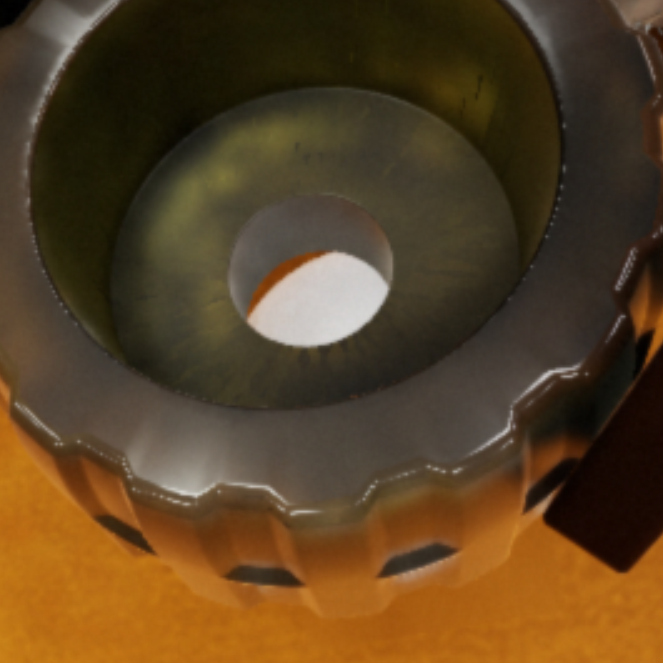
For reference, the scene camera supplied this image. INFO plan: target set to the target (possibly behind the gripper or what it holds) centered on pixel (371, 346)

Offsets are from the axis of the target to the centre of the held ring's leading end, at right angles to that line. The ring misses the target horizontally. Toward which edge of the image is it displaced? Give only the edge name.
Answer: left

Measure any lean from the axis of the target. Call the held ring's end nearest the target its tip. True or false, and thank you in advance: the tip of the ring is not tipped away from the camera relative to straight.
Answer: True
